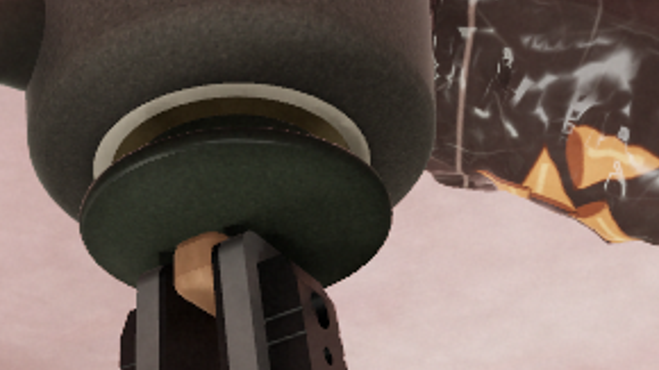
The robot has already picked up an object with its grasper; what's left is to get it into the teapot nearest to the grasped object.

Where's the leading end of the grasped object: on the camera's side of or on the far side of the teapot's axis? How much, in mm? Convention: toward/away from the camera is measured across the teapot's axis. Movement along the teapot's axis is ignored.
4 mm to the camera's side
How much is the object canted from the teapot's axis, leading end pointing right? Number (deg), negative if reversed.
0
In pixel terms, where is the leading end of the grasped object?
x=232, y=180
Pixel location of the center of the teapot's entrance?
x=231, y=177
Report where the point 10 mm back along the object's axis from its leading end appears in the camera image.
x=234, y=221
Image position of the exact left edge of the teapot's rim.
x=111, y=182
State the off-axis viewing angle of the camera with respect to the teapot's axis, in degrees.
54
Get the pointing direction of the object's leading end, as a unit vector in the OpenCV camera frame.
[-0.01, -0.76, 0.64]
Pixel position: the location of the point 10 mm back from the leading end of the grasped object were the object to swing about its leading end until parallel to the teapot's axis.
x=234, y=221
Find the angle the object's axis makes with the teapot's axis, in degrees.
0
